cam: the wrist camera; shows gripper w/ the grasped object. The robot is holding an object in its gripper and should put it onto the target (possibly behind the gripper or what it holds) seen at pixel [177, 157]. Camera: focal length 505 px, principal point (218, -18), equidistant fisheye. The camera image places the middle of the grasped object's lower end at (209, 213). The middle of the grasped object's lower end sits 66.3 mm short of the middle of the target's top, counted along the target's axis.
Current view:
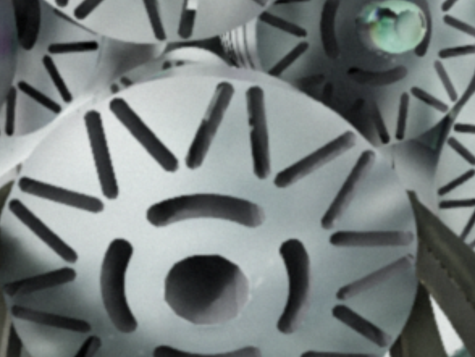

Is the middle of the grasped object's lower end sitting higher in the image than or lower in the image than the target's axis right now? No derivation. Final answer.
Higher
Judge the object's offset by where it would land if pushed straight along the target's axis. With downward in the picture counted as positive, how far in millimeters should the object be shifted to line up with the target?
+3 mm
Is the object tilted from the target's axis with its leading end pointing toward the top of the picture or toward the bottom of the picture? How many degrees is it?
Down, 1.2 degrees
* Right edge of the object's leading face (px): (359, 207)
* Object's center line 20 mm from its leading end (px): (208, 245)
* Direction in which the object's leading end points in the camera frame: [0.00, 0.11, 0.99]
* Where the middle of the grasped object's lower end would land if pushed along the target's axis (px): (209, 150)
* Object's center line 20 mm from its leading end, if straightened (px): (209, 247)
